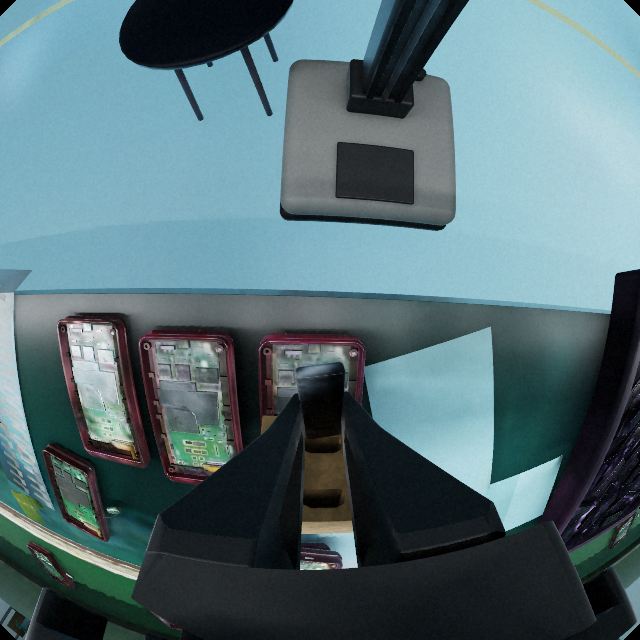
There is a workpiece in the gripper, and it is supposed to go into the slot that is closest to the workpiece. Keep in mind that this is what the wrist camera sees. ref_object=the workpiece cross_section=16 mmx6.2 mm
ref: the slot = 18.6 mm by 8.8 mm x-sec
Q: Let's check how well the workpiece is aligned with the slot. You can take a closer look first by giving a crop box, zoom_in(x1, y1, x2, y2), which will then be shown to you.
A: zoom_in(260, 340, 420, 500)
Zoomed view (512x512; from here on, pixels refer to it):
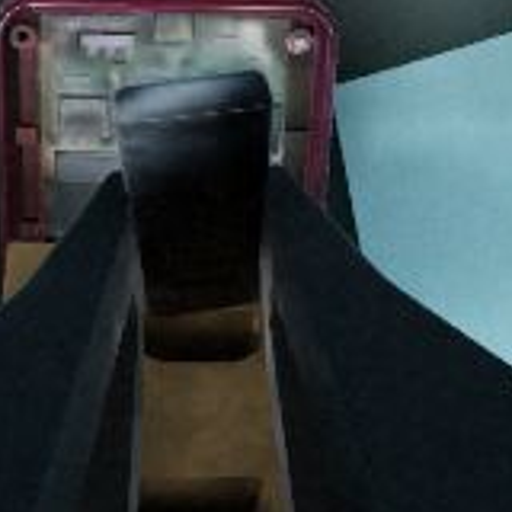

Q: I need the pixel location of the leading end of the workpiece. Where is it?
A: [202, 298]

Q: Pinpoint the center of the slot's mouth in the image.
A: [197, 336]

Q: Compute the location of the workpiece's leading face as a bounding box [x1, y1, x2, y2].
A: [142, 272, 264, 324]

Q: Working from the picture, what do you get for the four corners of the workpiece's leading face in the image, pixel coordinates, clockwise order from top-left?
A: [142, 289], [256, 272], [264, 306], [147, 324]

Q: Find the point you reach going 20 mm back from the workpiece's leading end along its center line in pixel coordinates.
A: [199, 225]

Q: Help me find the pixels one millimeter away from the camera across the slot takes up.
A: 6.0

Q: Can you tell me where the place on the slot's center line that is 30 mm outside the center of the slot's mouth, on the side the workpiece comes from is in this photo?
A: [208, 234]

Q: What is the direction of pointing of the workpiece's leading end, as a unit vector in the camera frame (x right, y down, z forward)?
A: [0.03, 0.74, 0.68]

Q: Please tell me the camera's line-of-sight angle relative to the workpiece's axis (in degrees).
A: 26

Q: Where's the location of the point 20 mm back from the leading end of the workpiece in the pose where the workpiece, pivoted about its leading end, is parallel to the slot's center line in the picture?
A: [210, 223]

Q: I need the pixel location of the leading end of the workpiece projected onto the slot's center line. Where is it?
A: [201, 296]

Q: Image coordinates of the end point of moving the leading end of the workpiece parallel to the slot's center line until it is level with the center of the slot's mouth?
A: [198, 338]

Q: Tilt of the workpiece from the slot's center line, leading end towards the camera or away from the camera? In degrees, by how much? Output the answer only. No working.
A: 1° away

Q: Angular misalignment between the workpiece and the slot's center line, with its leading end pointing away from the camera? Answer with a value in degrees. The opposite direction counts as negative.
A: +1

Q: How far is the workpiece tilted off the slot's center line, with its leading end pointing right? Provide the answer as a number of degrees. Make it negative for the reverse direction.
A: +4

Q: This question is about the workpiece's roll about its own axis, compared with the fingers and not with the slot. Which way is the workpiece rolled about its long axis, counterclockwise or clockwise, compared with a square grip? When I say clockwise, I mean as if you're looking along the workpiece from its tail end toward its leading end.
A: counterclockwise

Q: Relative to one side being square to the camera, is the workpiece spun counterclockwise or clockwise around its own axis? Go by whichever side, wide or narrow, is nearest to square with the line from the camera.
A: counterclockwise

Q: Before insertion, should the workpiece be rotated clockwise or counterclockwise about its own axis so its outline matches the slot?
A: clockwise

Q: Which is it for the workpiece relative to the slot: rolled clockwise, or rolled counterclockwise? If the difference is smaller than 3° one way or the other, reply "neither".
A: counterclockwise
